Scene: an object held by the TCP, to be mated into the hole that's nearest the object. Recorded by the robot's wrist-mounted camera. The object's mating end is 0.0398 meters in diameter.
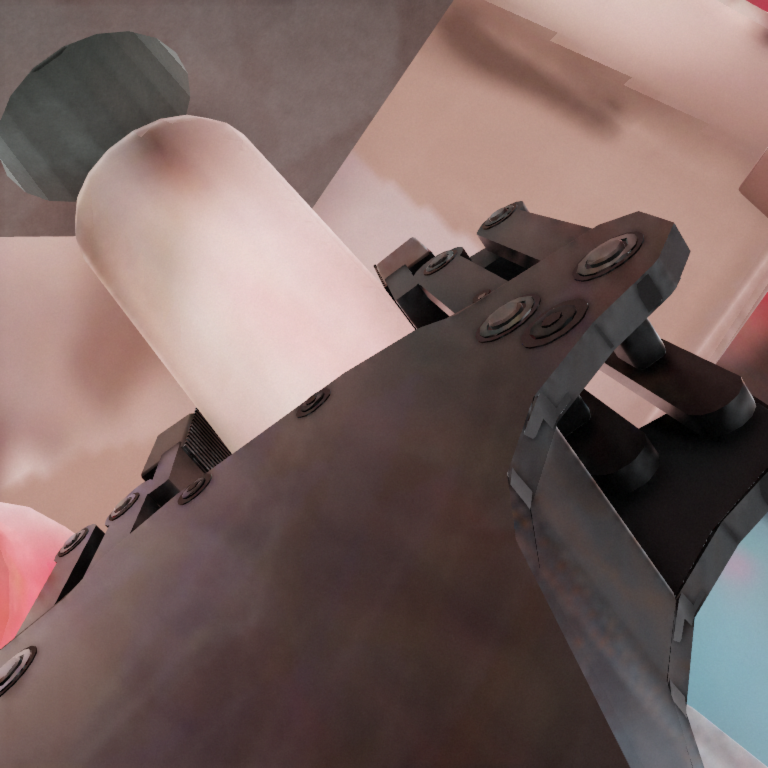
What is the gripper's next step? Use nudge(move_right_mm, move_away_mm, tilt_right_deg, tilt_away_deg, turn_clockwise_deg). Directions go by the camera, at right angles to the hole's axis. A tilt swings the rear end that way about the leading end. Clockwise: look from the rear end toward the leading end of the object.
nudge(-0.7, -6.2, -1, 2, 0)

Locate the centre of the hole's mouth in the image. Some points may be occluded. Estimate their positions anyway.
(100, 123)

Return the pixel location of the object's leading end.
(159, 190)

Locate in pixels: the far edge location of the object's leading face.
(194, 233)

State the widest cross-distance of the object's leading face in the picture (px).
188 px

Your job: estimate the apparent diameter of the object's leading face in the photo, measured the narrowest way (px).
121 px

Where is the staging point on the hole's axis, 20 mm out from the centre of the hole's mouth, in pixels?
(156, 191)

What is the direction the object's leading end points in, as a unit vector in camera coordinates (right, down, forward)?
[-0.62, -0.72, 0.31]

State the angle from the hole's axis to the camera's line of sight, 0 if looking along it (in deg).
49 degrees

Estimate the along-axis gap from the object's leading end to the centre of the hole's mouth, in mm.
15.9 mm

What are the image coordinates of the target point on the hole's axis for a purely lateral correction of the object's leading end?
(144, 177)

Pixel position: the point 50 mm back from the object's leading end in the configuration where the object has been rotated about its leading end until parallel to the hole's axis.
(310, 375)

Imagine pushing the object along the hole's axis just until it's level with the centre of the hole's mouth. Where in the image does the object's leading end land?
(117, 138)
